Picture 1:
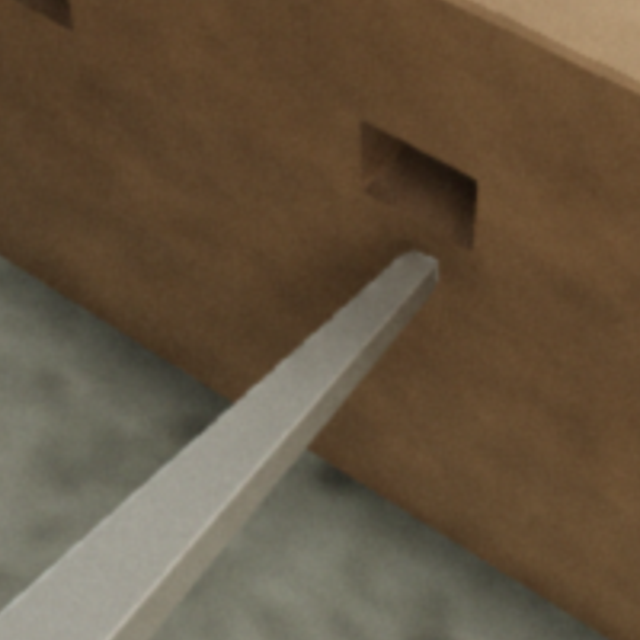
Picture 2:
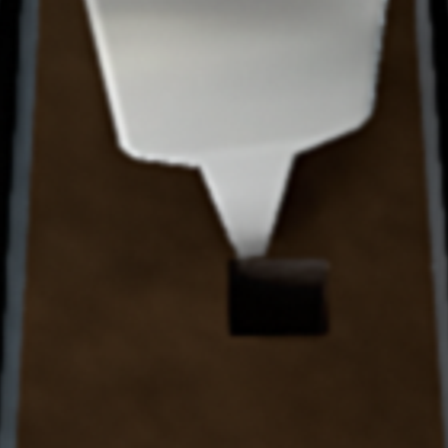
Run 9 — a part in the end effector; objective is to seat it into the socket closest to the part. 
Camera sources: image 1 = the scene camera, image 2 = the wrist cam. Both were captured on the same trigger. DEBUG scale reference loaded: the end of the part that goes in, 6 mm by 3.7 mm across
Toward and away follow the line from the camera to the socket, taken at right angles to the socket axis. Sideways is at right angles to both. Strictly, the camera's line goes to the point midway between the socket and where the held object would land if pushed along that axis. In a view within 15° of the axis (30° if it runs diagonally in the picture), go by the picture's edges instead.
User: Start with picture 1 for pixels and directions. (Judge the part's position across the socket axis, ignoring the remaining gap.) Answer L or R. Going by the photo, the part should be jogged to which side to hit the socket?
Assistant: L
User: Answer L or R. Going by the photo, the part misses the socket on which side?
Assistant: R
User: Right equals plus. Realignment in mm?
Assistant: -4.4 mm
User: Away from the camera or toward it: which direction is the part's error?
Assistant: Away from the camera.
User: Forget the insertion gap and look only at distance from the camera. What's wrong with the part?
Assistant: Too far from the camera.
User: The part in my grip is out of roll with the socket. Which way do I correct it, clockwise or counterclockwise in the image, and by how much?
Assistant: Clockwise, by 7°.
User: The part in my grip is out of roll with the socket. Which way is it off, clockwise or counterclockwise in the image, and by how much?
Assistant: Counterclockwise, by 7°.
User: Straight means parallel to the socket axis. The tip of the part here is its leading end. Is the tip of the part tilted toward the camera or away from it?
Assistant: away
